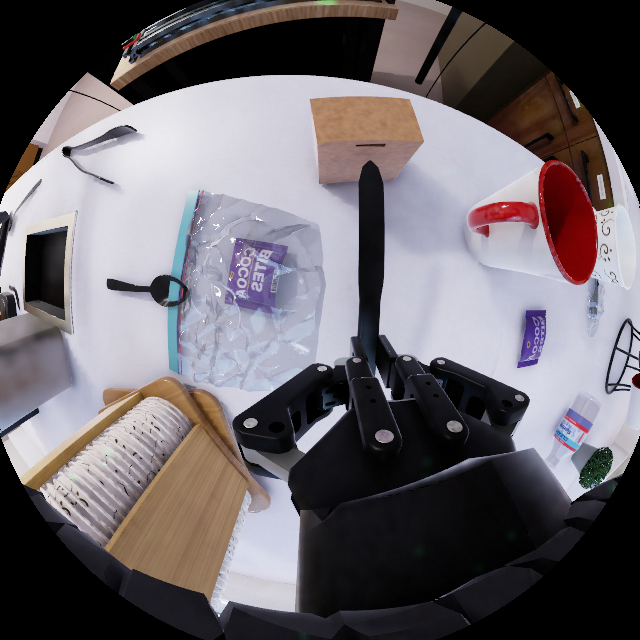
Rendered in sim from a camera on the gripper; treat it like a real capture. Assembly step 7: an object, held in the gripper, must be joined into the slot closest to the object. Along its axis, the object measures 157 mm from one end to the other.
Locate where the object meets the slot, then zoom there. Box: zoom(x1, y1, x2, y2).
zoom(300, 120, 430, 250)
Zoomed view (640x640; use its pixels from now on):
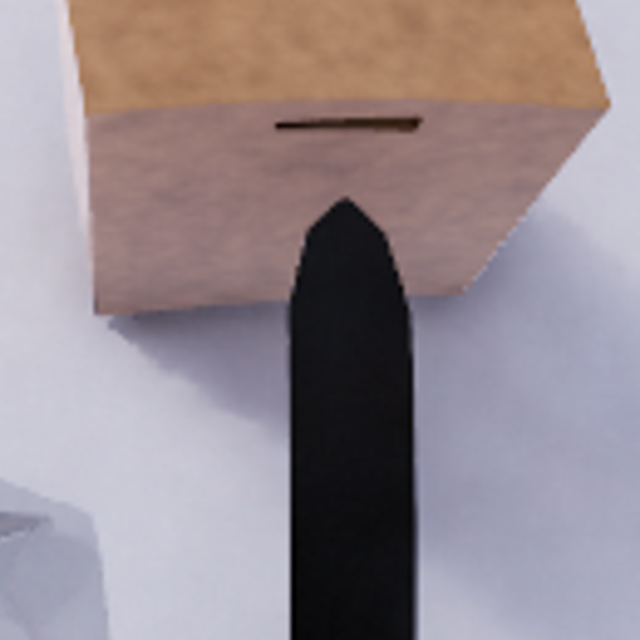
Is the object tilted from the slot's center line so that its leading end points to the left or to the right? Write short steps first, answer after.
Leading end at (345, 198)
50 mm back along its center line: (350, 574)
If it were straight, that would be at (410, 569)
The difference has a component of 61.4 px to the left
At about 8.04 px/mm, that's 61.4 / 8.04 = 7.6 mm
Its tail end leans asin(7.6 / 50) = 9° that way, so its leading end points to the right
So: right
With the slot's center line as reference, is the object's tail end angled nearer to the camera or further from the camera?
further
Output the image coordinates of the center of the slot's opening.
(347, 126)
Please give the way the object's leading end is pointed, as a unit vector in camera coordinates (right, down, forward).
[-0.02, -0.93, -0.36]
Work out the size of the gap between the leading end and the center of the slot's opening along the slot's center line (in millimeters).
11.2
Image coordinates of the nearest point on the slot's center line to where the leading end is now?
(363, 197)
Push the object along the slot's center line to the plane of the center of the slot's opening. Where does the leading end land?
(329, 127)
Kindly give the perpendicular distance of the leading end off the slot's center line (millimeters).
2.3
